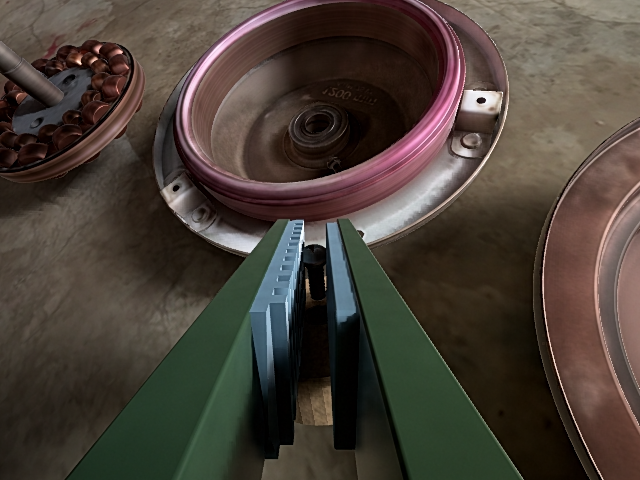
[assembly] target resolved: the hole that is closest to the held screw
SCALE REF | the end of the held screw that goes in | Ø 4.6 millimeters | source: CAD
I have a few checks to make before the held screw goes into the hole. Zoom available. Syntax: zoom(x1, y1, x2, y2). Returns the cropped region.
zoom(230, 230, 370, 370)
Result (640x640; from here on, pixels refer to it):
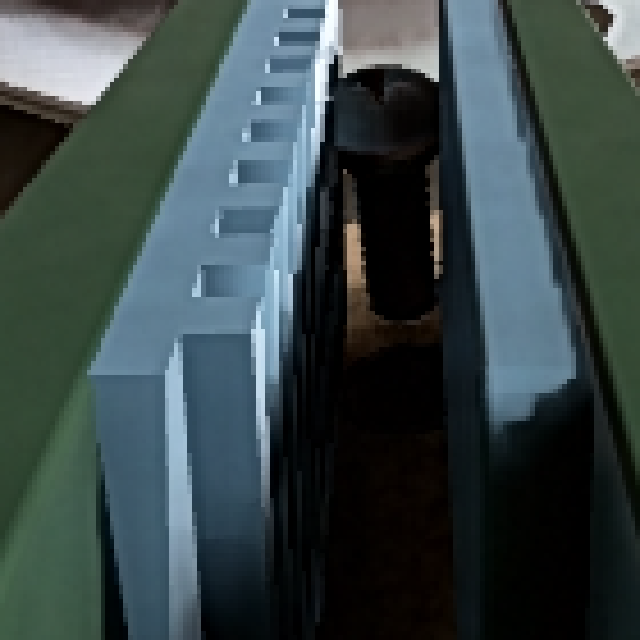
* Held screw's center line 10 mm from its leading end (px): (389, 171)
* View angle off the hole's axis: 54°
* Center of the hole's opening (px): (410, 385)
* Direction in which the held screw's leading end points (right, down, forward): [0.09, 0.90, 0.44]

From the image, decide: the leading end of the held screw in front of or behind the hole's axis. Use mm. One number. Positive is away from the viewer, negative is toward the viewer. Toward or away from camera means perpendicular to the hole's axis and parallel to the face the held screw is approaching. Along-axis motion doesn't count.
4.7
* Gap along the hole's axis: 2.8 mm
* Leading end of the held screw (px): (403, 304)

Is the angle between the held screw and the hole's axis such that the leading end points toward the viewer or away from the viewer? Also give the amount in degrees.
5° away

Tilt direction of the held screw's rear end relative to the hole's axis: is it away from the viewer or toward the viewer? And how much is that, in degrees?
5° toward
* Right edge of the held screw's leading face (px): (440, 299)
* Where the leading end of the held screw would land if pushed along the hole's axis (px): (409, 341)
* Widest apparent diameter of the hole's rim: 126 px
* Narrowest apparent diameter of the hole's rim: 76 px
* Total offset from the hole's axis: 4.8 mm
